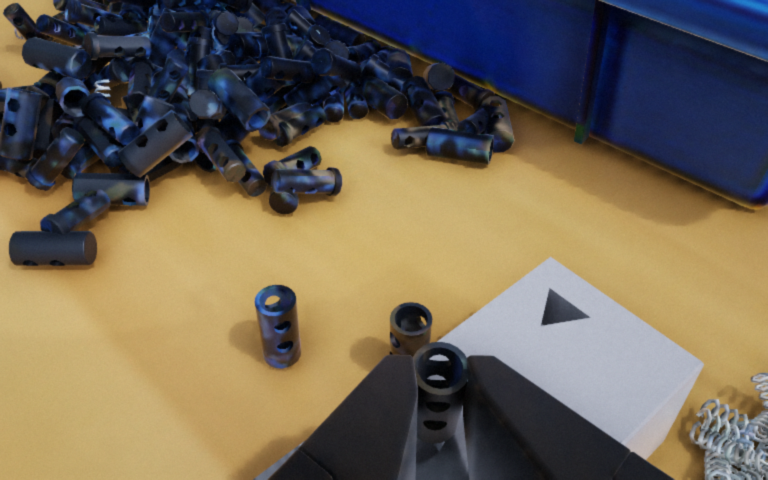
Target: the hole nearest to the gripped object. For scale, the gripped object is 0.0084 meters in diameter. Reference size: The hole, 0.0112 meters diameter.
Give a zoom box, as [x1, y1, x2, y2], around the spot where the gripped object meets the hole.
[320, 260, 540, 480]
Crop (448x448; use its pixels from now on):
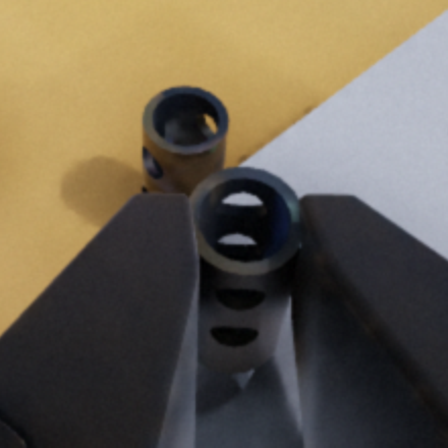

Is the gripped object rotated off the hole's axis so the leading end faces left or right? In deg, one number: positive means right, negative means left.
-1

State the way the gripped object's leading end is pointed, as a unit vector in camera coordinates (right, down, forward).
[-0.01, 0.61, 0.80]

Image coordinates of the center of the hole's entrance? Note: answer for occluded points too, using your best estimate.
(185, 347)

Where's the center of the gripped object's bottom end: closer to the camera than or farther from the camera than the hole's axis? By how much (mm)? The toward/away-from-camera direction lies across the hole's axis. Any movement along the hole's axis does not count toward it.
Farther, 1.7 mm

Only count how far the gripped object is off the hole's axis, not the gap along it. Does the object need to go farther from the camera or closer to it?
Closer to the camera, by 1.7 mm.

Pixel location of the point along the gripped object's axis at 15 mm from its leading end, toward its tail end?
(242, 238)

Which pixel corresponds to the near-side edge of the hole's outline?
(180, 413)

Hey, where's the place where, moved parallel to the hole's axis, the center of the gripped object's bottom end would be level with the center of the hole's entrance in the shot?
(228, 332)

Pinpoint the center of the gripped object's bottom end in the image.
(229, 324)

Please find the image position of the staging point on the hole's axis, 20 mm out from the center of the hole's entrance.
(193, 198)

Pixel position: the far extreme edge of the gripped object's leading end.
(232, 275)

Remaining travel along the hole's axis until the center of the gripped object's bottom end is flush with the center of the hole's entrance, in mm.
1.1 mm

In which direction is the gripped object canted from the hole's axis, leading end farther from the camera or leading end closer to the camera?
Farther
